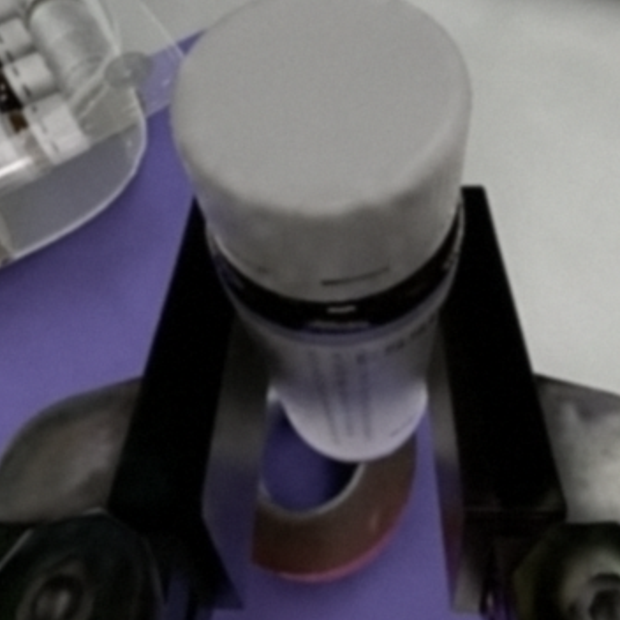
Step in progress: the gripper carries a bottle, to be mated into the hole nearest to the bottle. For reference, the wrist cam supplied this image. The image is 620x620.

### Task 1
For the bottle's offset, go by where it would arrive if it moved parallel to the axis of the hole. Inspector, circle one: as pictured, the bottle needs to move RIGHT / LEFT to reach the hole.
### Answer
Left
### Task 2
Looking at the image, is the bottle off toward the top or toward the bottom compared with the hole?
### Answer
It's off toward the bottom of the image.
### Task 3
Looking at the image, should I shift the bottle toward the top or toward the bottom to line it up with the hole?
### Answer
Shift it toward the top of the image.
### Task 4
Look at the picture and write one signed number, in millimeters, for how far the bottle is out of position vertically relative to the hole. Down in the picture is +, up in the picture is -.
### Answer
+1 mm
